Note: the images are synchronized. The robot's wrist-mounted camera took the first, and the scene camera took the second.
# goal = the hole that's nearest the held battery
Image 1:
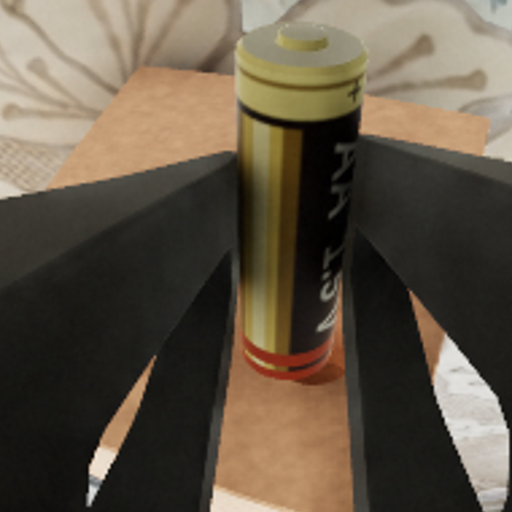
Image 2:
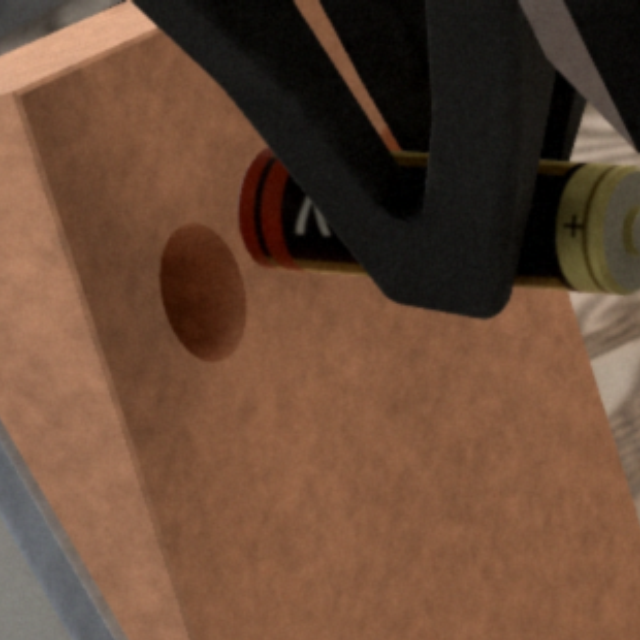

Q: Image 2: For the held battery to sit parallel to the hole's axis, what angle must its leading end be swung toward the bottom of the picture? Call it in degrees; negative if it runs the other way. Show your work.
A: Leading end at [269, 206]
30 mm back along its center line: [491, 221]
If it were straight, that would be at [485, 156]
The difference has a component of 64.4 px toward the bottom of the picture
At about 9.08 px/mm, that's 64.4 / 9.08 = 7.1 mm
Its rear end leans asin(7.1 / 30) = 14° that way, so its leading end points toward the top of the picture
Final answer: 14

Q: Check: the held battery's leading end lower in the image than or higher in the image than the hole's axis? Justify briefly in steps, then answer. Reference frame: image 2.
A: Leading end at [269, 206], hole at [203, 292]
Gap along the axis ≈ 11.4 mm
Pushed straight in, it lands at [189, 224]
Its miss has a component of 69.2 px toward the top of the picture
Scale that way ≈ 8.8 px/mm
Offset = 69.2 / 8.8 = 7.9 mm
Final answer: Higher
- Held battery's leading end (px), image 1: [285, 347]
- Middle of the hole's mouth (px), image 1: [314, 343]
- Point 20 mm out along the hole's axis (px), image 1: [306, 277]
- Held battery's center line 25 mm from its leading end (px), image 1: [292, 218]
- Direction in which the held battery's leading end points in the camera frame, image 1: [-0.05, 0.74, 0.67]
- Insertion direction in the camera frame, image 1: [0.08, 0.59, 0.81]
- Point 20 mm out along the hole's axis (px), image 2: [344, 261]
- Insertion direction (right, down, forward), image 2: [-0.82, 0.16, 0.56]
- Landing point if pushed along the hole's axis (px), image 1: [292, 379]

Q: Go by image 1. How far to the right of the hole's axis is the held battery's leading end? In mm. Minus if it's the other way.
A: -4.7
